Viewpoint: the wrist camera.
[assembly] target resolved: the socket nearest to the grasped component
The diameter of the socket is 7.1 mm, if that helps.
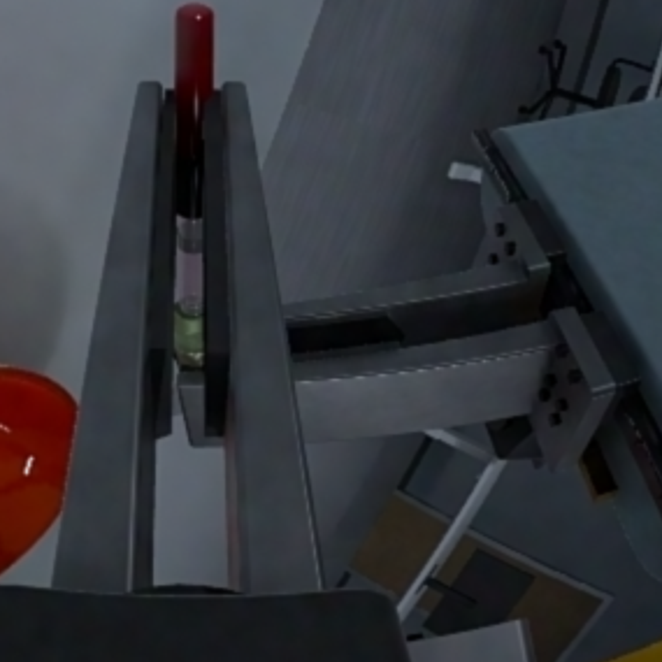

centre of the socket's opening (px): (190, 307)
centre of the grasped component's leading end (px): (193, 306)
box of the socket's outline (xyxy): [174, 295, 206, 319]
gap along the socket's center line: 2.8 mm
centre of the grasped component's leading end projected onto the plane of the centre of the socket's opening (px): (194, 314)

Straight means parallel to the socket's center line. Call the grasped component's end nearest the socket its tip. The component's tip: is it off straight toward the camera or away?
Away, by 2°.

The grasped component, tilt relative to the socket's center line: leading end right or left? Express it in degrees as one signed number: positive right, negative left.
-5

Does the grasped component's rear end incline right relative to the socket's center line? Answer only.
yes

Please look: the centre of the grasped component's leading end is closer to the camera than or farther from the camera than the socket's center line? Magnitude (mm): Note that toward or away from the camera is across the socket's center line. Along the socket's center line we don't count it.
2.3 mm closer

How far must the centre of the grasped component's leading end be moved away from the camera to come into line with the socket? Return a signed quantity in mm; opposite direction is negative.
+2.3

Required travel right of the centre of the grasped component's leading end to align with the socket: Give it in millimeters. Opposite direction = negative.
-0.6
